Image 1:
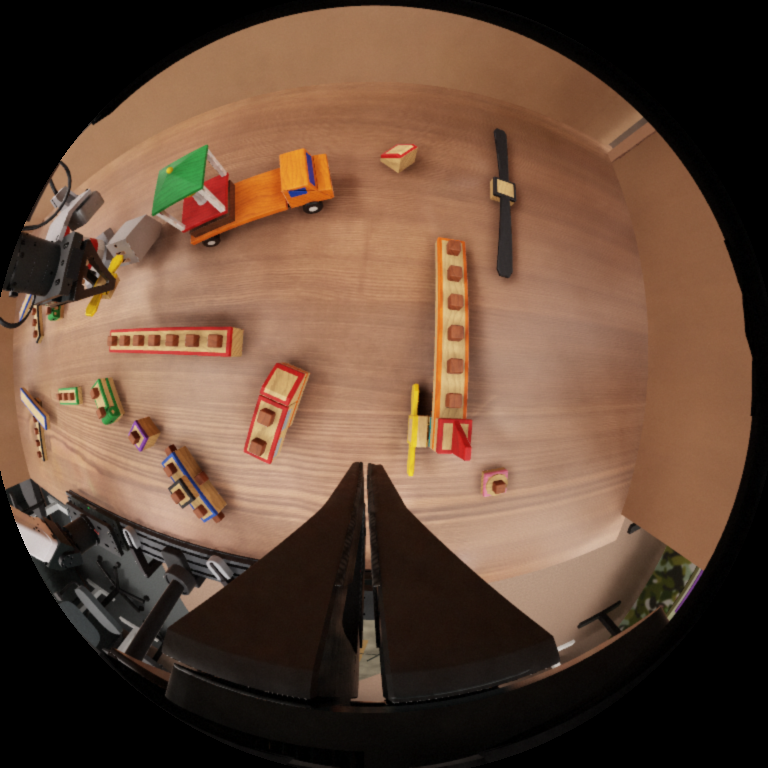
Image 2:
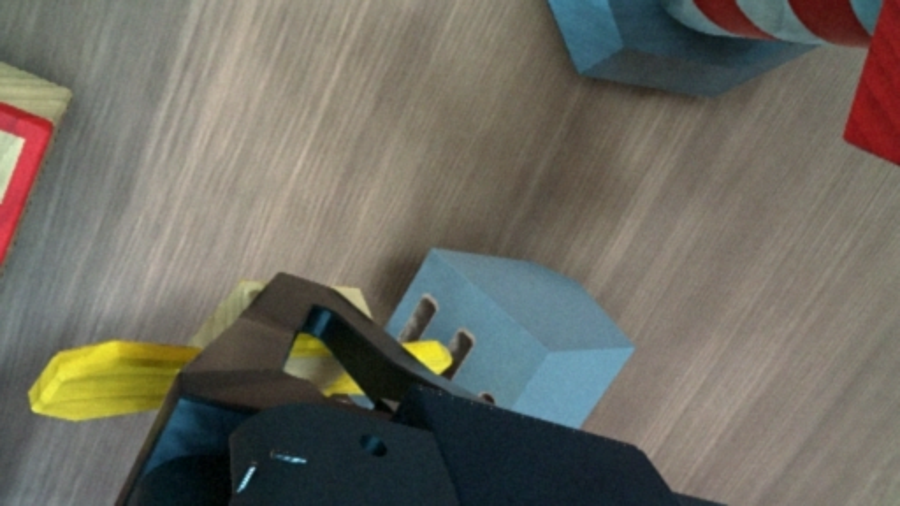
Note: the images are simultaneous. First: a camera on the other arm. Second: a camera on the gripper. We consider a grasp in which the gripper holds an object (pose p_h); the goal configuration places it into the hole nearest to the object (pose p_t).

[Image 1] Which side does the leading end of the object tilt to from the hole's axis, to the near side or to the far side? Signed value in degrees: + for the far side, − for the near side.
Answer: 0
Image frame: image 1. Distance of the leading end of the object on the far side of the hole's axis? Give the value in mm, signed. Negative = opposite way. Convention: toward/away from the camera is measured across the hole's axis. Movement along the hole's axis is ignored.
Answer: -0.4
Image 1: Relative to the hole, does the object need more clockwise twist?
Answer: No.
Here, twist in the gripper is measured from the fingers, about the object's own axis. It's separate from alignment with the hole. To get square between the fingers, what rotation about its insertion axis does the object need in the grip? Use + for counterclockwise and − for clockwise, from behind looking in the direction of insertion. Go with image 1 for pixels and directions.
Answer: 18°
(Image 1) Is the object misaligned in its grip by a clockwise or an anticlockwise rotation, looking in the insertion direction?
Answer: Clockwise
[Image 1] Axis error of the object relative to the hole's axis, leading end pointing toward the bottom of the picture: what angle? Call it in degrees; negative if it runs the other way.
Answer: -4
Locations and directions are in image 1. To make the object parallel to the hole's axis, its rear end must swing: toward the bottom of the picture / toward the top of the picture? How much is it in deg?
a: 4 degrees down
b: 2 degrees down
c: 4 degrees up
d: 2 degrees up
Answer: c
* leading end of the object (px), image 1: [120, 255]
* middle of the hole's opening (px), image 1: [120, 253]
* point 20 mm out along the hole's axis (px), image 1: [113, 264]
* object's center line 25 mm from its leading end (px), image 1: [112, 269]
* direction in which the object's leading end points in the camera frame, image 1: [0.02, -0.94, 0.34]
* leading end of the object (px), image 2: [435, 367]
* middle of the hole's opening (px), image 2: [447, 367]
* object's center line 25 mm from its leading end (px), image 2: [364, 370]
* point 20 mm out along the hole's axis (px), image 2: [397, 370]
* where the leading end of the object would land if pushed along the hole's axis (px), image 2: [442, 366]
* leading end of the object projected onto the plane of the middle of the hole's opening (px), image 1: [121, 254]
